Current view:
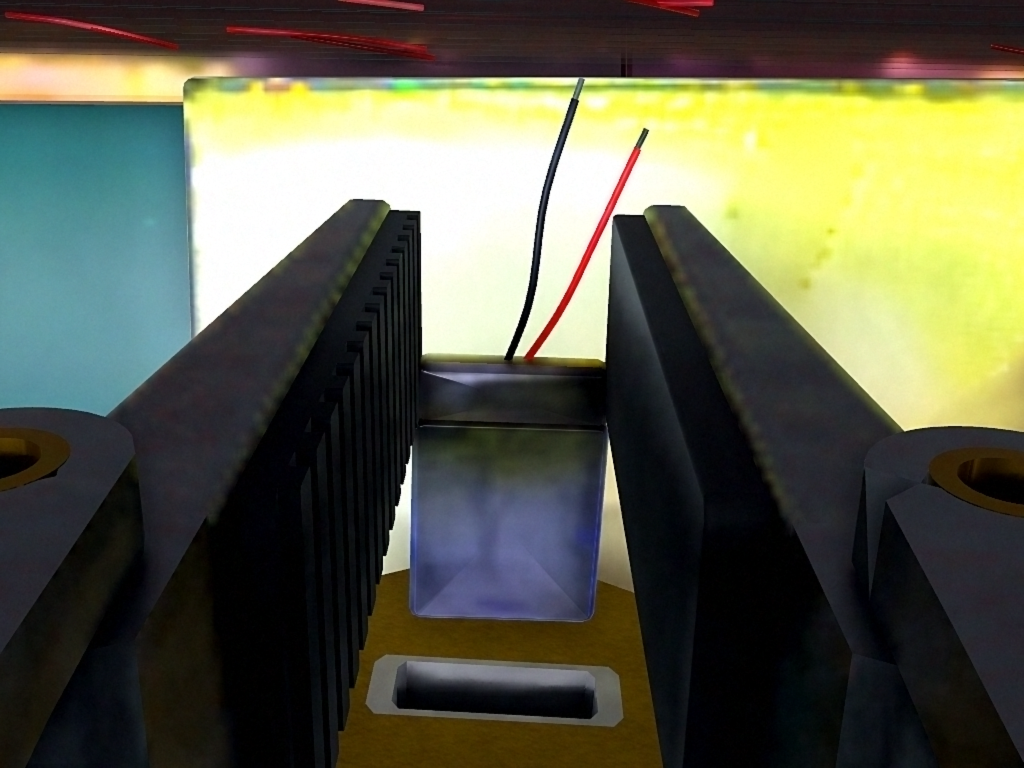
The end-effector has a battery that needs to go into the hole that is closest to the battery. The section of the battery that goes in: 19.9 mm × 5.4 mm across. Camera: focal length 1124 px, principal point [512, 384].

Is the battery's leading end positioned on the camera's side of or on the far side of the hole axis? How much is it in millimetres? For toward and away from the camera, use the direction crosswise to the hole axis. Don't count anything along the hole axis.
Camera's side, 1.5 mm
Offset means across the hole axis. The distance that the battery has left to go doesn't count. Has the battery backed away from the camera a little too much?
No
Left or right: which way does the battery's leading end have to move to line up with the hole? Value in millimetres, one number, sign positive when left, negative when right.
0.1
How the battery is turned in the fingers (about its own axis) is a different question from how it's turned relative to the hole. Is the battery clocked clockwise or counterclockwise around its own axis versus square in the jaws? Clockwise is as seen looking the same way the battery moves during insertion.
Counterclockwise
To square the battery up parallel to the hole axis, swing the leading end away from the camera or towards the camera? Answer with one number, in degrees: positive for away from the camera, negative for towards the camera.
1
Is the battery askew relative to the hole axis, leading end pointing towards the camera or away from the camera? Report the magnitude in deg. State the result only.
Towards, 1 degree
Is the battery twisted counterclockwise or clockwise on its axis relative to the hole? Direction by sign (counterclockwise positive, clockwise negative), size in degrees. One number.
2
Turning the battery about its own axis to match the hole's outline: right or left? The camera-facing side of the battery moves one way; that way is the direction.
Left
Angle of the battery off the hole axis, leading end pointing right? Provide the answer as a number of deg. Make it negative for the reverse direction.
0
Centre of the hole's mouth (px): [495, 689]
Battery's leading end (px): [501, 609]
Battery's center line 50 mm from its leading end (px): [524, 150]
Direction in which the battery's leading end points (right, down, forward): [-0.05, 0.93, 0.35]
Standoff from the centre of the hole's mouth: 11.7 mm
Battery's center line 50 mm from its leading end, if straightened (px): [526, 152]
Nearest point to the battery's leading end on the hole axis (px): [500, 602]
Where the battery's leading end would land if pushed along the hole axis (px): [496, 697]
